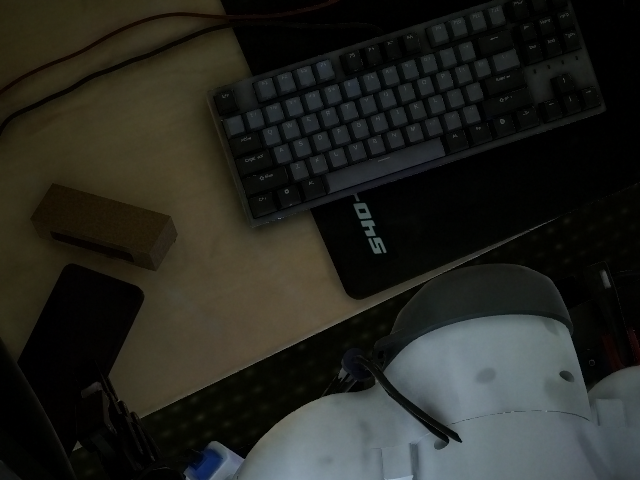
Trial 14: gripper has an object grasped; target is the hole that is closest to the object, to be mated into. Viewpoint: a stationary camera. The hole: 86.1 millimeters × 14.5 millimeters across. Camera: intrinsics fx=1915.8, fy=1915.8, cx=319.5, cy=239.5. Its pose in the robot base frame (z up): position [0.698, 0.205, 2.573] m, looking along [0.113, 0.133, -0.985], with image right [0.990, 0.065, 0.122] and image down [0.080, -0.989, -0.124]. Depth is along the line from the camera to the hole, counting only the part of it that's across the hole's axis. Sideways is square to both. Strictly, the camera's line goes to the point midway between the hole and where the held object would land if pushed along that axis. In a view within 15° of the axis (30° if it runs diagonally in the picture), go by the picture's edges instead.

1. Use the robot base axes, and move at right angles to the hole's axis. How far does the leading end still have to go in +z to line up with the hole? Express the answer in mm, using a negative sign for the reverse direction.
-0.3
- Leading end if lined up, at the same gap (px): x=82, y=261

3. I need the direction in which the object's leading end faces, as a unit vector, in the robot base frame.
[0.35, 0.93, -0.07]

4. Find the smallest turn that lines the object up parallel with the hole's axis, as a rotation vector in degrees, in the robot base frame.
[-14, 5, -4]

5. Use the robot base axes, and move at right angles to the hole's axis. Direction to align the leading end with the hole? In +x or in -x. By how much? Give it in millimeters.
22.8 mm -x
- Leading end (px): x=106, y=275
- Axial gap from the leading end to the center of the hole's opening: 18.0 mm

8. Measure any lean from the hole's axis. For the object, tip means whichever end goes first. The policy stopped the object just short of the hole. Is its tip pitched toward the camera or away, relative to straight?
Its tip is pitched toward the camera.

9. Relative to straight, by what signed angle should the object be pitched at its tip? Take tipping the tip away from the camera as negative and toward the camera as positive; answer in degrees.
-15°
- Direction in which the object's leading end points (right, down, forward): [0.40, -0.89, 0.23]

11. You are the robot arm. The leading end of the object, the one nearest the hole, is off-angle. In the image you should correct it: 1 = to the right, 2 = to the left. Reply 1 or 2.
1

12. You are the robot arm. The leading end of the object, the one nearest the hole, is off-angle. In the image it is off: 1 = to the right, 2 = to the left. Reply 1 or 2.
2

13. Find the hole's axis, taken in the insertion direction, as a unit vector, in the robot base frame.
[0.40, 0.85, -0.33]
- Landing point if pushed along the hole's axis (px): x=116, y=260
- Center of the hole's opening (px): x=91, y=246

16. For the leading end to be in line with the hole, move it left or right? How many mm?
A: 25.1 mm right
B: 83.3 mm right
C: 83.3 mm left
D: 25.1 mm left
D
